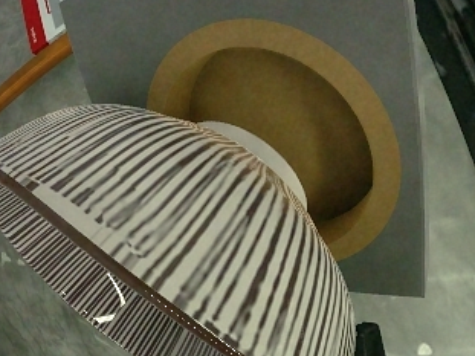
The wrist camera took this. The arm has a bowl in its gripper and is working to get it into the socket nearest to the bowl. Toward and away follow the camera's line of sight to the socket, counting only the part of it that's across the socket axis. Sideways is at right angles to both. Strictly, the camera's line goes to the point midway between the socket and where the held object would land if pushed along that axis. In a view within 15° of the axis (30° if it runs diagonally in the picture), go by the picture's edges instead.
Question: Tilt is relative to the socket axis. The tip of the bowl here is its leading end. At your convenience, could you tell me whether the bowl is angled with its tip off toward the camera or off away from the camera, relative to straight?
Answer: Toward
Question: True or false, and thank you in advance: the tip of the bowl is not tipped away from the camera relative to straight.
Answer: True
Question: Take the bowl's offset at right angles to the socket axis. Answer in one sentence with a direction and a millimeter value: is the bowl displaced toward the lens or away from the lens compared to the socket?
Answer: It is displaced 7.6 mm away from the lens.
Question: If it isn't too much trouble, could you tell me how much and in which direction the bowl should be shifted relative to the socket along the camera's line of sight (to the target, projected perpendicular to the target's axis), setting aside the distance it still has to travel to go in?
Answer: 7.6 mm toward the camera
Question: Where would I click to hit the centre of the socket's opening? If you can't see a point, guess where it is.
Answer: [256, 162]
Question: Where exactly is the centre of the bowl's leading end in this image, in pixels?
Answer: [238, 183]
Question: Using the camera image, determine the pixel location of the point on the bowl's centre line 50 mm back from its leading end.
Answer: [147, 308]
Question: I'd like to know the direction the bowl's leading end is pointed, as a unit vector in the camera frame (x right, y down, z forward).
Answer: [0.37, -0.66, 0.66]
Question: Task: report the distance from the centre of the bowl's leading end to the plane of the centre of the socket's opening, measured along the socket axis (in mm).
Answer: 4.9 mm
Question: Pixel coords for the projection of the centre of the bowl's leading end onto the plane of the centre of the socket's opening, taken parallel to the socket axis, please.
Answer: [245, 175]
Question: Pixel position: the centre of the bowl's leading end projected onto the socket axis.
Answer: [249, 170]
